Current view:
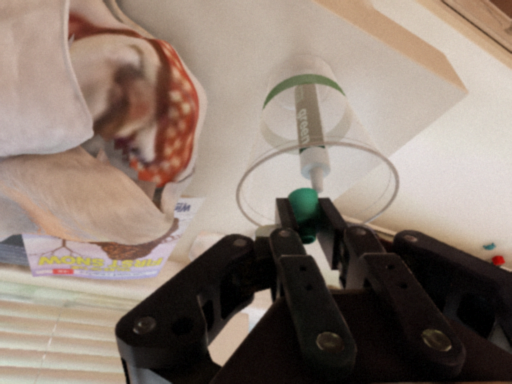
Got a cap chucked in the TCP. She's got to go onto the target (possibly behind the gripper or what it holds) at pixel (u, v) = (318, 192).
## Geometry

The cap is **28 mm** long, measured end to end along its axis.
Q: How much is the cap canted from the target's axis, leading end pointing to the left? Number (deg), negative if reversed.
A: 0
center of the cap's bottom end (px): (302, 196)
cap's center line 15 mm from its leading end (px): (304, 219)
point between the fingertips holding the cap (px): (301, 214)
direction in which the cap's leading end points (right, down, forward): [0.01, -0.81, 0.59]
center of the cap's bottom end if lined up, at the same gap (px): (319, 196)
